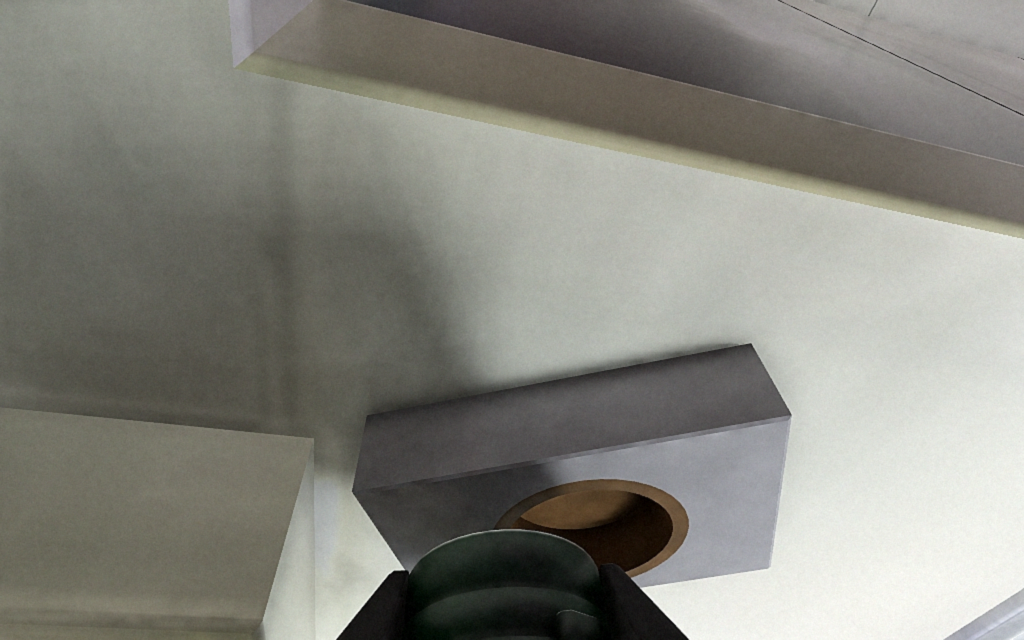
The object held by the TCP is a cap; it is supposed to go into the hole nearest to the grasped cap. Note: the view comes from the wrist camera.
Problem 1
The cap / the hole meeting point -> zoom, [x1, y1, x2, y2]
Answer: [240, 20, 860, 640]
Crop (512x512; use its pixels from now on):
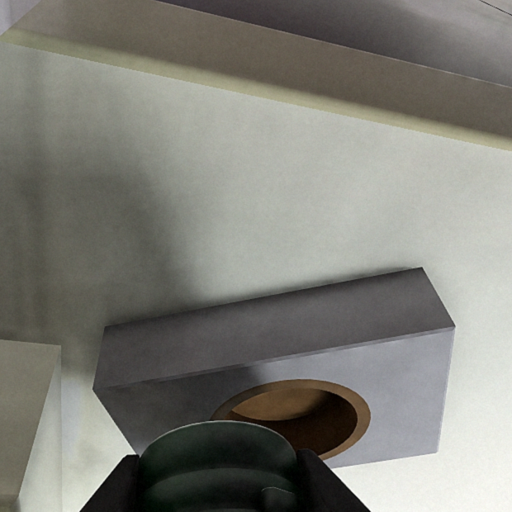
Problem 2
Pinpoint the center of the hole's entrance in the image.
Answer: [288, 428]
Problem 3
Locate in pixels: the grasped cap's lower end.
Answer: [217, 463]
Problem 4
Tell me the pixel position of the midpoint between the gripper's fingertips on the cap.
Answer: [219, 474]
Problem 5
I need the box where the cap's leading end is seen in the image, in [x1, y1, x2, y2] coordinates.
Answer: [138, 419, 295, 498]
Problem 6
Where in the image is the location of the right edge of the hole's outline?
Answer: [357, 421]
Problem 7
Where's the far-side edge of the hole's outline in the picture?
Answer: [289, 462]
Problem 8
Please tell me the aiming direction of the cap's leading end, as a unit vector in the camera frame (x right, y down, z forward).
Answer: [-0.05, -0.62, 0.78]
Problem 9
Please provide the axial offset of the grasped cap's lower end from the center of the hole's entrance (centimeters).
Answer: 1.43
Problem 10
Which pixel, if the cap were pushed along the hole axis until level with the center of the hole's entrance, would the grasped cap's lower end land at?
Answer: [215, 405]
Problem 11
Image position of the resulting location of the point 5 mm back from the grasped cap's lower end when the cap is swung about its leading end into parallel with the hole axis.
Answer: [218, 486]
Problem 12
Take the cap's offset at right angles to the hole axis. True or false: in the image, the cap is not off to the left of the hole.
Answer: False
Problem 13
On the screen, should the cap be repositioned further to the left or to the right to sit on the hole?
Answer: It should be repositioned further to the right.
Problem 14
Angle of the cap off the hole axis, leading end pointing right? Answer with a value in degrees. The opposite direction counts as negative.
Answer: 0
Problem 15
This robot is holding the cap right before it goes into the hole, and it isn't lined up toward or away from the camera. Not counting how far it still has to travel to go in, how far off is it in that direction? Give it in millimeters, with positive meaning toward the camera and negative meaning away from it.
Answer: +13.8 mm
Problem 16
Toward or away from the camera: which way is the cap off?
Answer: Toward the camera
